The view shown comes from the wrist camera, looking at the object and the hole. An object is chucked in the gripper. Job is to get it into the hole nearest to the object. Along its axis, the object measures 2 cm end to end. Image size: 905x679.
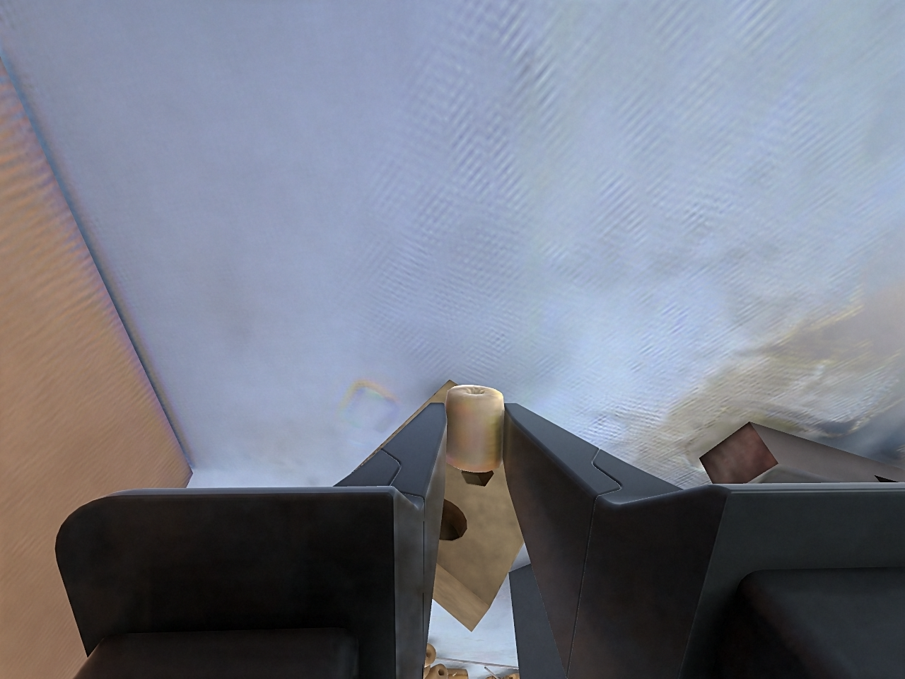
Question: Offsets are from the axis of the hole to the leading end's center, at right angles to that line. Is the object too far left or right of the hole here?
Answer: right
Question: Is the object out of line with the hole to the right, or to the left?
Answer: right
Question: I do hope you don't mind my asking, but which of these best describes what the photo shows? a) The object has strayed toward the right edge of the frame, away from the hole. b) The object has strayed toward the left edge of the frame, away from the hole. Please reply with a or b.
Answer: a
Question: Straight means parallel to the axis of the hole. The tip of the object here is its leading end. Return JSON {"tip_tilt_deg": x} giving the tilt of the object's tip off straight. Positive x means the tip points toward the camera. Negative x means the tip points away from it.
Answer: {"tip_tilt_deg": 21.9}
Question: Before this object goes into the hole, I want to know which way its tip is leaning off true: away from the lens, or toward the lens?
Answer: Toward the lens
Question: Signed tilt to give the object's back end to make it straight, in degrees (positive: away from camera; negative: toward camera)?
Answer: -21.9°
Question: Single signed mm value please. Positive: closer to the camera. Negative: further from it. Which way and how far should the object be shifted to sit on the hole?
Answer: 1.0
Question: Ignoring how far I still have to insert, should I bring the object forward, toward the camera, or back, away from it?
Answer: I should bring it forward.
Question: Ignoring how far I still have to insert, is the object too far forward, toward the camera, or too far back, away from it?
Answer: It's too far back.
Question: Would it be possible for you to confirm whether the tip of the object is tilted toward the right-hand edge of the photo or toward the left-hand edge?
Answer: It is tilted toward the right-hand edge.
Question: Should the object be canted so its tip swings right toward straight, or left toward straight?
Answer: Left
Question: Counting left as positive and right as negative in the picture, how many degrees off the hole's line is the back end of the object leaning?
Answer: 16.4°
